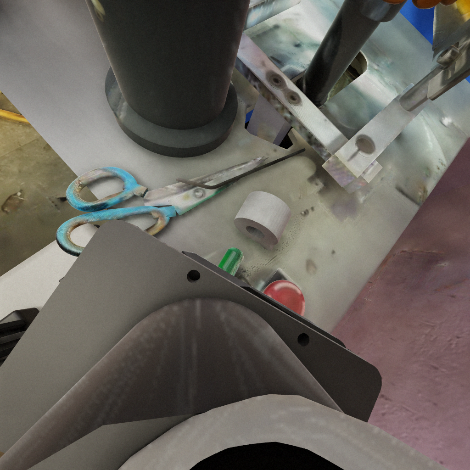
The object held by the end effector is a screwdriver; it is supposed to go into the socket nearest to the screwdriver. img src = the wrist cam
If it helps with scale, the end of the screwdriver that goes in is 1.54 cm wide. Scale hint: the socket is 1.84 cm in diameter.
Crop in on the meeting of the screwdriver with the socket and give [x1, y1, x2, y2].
[180, 200, 280, 300]
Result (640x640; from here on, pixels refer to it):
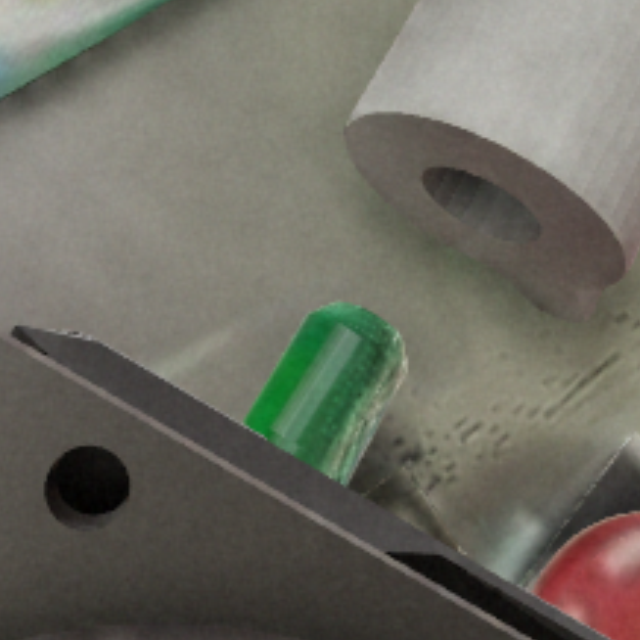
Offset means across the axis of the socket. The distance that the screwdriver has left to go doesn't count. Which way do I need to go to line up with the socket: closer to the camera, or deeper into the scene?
Deeper into the scene.
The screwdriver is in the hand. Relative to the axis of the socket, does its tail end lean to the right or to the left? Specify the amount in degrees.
0°
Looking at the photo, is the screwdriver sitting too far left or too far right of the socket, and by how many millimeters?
Too far left, 6 mm
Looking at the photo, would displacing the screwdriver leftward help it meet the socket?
No
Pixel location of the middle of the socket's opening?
(480, 205)
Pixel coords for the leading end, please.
(370, 317)
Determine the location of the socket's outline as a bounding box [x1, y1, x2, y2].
[421, 166, 542, 243]
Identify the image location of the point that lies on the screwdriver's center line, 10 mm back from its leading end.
(334, 382)
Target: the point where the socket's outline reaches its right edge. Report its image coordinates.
(540, 238)
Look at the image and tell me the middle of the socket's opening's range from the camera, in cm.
18.2 cm
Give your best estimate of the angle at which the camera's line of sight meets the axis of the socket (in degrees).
69
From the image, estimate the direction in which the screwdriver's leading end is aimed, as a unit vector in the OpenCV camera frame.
[0.48, -0.83, 0.30]
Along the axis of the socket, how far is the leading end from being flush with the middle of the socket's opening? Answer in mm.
22 mm
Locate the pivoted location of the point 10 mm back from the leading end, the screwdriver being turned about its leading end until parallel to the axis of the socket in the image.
(334, 382)
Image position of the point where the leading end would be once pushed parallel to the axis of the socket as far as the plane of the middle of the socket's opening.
(446, 180)
